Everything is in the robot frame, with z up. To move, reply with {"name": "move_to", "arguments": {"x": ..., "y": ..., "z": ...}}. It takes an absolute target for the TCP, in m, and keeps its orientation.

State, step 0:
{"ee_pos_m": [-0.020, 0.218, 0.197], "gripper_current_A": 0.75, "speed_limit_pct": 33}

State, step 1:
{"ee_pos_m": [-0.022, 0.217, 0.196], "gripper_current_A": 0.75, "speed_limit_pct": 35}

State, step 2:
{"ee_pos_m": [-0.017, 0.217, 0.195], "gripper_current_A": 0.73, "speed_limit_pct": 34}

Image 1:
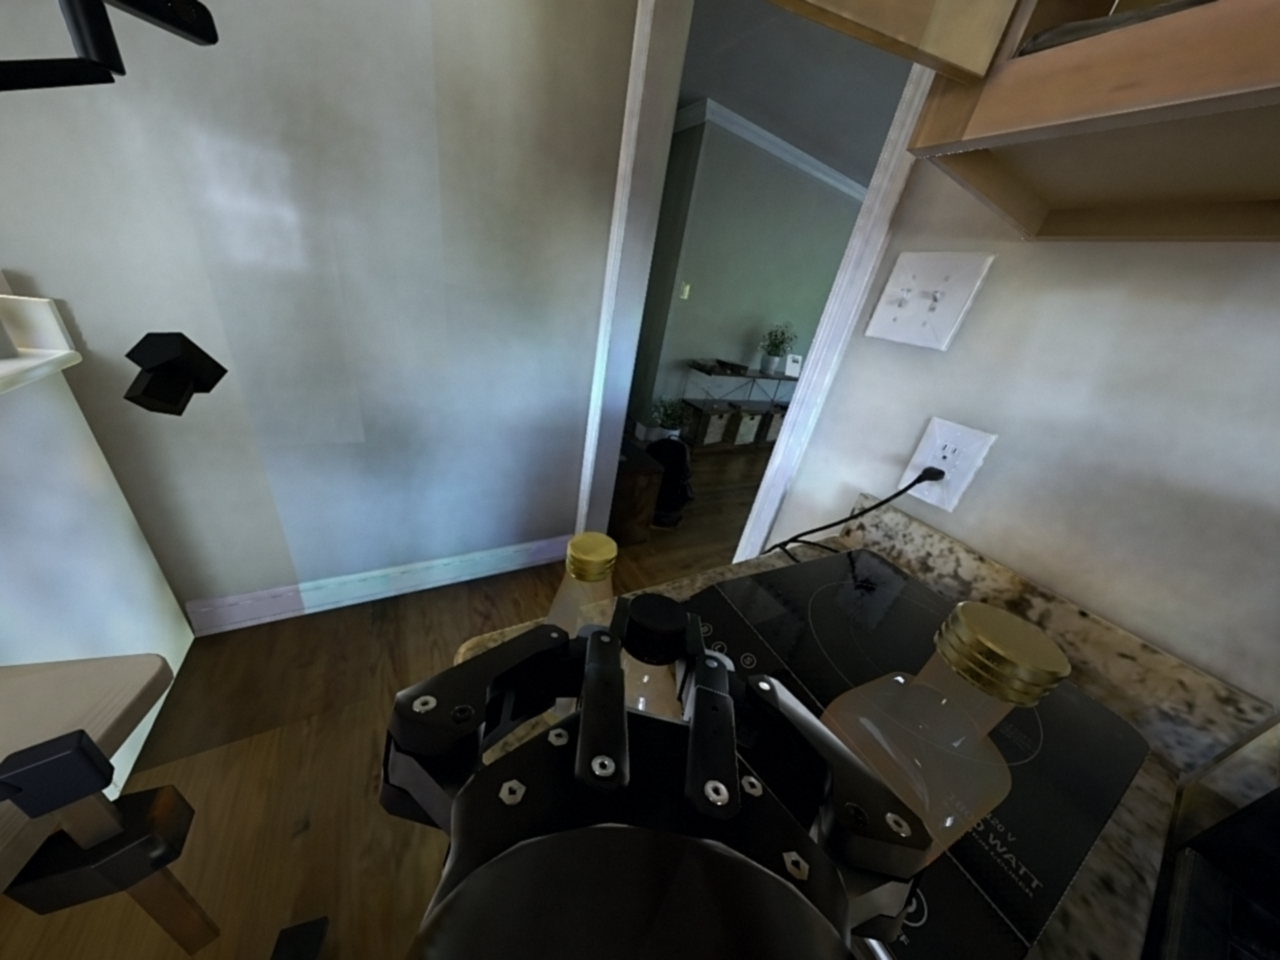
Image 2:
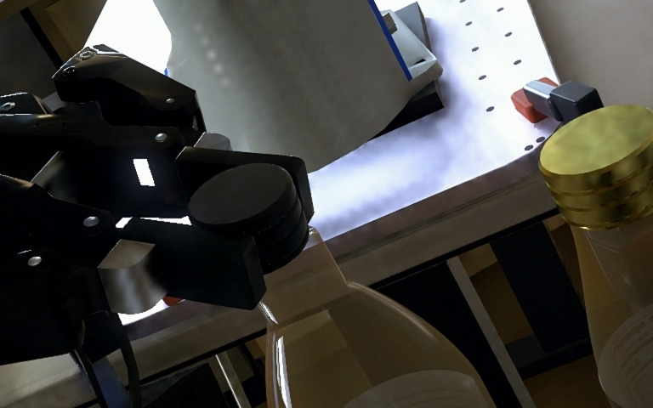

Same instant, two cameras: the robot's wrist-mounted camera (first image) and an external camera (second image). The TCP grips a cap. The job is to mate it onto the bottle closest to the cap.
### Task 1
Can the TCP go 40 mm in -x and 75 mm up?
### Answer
{"name": "move_to", "arguments": {"x": -0.057, "y": 0.217, "z": 0.270}}
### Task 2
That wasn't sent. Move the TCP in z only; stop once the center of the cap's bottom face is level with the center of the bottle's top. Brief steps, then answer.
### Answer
Now at [-0.017, 0.217, 0.195]
Move by [0.000, 0.000, -0.005]
x: -0.017 + 0.000 = -0.017
y: 0.217 + 0.000 = 0.217
z: 0.195 - 0.005 = 0.190
=> {"name": "move_to", "arguments": {"x": -0.017, "y": 0.217, "z": 0.190}}
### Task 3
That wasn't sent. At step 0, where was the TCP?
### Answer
[-0.020, 0.218, 0.197]
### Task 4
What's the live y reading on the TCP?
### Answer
0.217
